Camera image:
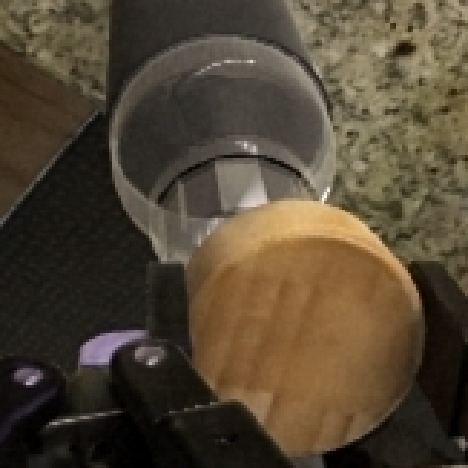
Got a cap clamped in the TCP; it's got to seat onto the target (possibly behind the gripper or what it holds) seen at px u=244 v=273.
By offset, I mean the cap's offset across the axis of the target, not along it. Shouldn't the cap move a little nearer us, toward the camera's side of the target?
No

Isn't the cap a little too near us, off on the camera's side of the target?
Yes

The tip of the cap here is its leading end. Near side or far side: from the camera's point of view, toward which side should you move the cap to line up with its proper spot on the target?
Far side

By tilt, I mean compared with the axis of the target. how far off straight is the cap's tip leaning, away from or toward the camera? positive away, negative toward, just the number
+22°

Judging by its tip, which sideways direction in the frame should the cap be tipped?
Right

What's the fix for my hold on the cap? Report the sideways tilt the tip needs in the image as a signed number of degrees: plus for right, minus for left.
3°

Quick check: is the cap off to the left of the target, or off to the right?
It's off to the right.

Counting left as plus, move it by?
8.5 mm

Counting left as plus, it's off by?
-8.5 mm
